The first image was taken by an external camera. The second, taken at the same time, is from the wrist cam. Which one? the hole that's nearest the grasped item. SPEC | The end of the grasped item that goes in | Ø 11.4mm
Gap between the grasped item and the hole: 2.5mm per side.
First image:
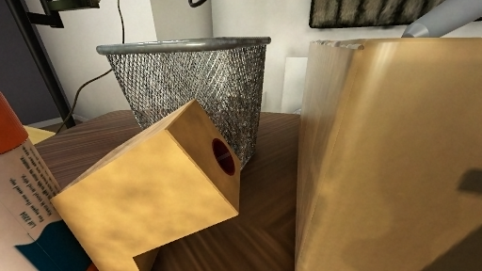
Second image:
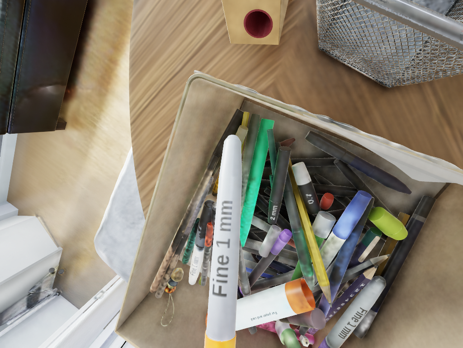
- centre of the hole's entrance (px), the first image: [224, 156]
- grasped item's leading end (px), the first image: [407, 40]
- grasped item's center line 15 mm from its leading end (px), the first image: [448, 16]
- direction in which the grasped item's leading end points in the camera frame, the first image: [-0.86, 0.50, 0.08]
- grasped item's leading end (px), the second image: [233, 136]
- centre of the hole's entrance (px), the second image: [258, 24]
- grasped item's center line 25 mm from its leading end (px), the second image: [230, 185]
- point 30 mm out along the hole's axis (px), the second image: [247, 64]
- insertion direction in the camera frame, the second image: [0.23, -0.95, 0.22]
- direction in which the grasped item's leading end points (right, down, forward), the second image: [0.06, -0.97, 0.23]
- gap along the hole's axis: 80 mm
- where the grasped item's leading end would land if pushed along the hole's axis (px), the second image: [263, 14]
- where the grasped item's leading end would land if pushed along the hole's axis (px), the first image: [217, 141]

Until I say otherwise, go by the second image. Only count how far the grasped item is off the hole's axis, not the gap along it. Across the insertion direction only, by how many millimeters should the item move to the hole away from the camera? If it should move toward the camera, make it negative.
+7 mm

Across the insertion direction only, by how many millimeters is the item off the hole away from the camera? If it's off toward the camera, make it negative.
-7 mm

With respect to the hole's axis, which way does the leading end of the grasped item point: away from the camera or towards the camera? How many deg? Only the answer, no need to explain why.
1 deg away

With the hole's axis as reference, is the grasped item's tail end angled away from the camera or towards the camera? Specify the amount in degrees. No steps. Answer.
1 deg towards
